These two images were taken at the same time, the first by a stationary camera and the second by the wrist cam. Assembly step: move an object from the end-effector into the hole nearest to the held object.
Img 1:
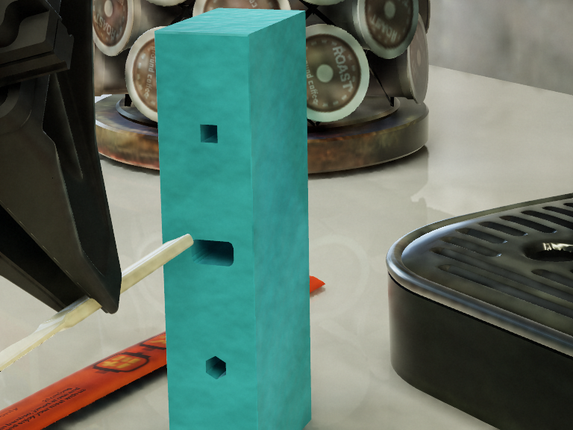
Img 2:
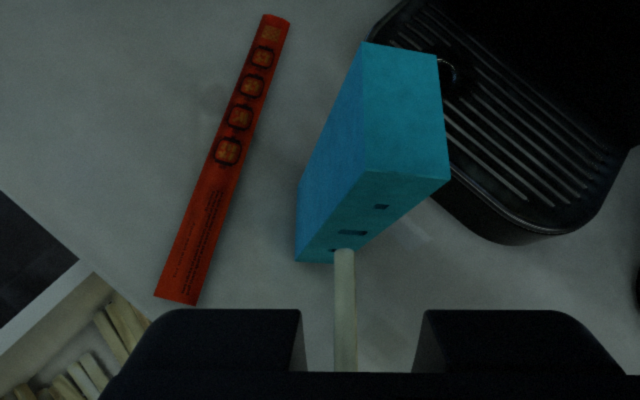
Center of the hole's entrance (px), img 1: (212, 252)
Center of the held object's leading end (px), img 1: (181, 242)
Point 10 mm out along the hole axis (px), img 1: (199, 262)
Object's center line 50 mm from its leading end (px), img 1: (108, 290)
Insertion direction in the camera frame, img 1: [0.33, -0.24, 0.91]
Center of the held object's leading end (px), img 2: (344, 248)
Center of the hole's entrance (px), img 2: (352, 232)
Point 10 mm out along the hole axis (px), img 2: (353, 253)
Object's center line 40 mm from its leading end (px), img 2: (345, 345)
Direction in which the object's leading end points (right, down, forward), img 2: [0.01, -0.93, 0.37]
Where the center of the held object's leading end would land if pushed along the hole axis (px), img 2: (344, 228)
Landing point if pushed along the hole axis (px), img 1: (193, 233)
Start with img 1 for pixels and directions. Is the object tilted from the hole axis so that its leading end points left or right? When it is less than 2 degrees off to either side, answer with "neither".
neither
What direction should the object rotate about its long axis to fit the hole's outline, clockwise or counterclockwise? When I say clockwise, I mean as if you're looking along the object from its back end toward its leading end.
Clockwise
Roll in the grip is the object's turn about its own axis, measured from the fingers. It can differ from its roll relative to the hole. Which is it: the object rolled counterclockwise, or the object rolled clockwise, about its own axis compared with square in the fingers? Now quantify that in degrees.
Counterclockwise, 9 degrees
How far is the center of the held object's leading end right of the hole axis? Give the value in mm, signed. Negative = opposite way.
-5.8
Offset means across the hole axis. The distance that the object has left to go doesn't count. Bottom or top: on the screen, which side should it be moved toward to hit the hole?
bottom
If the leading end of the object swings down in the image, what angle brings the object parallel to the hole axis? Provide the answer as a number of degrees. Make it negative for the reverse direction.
0
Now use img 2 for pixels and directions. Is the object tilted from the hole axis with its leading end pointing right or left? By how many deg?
0 degrees
